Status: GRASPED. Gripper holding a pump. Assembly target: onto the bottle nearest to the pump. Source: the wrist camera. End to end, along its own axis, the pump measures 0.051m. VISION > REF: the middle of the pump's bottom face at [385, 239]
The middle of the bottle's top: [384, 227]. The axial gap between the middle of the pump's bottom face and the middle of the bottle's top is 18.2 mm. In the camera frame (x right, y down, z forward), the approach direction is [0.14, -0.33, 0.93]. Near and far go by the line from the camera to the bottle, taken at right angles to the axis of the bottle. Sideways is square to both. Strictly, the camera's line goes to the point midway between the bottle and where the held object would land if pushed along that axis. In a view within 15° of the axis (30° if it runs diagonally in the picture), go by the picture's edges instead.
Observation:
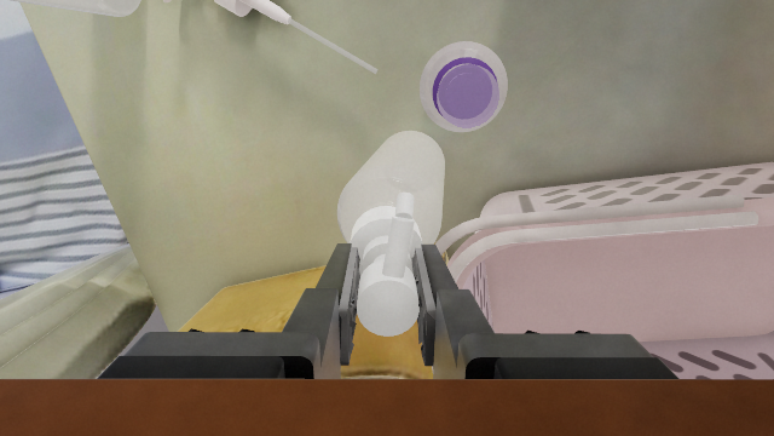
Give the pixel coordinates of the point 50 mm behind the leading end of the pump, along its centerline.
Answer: [390, 301]
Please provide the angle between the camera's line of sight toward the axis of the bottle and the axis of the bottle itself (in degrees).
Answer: 22°
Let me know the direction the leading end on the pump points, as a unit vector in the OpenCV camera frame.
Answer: [-0.02, -0.26, 0.96]
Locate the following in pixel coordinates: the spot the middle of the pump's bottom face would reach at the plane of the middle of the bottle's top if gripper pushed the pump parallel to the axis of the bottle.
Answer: [392, 221]
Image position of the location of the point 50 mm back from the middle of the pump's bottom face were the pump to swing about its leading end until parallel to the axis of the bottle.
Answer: [357, 313]
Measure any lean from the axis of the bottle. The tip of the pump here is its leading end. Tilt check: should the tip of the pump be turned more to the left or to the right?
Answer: right
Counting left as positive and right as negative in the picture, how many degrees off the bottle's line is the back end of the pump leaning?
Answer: -7°
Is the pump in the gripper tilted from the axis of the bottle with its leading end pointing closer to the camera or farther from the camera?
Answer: farther
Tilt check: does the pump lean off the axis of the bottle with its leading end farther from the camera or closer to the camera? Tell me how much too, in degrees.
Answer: farther, 7°
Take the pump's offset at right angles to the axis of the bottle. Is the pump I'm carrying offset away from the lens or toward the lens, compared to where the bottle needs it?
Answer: It's offset toward the lens.
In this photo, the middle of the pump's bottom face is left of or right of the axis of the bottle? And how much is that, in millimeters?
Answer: right, 2.2 mm
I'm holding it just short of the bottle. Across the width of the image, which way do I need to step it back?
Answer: To the left.
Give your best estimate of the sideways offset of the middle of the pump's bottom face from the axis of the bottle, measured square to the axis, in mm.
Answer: 4.1 mm
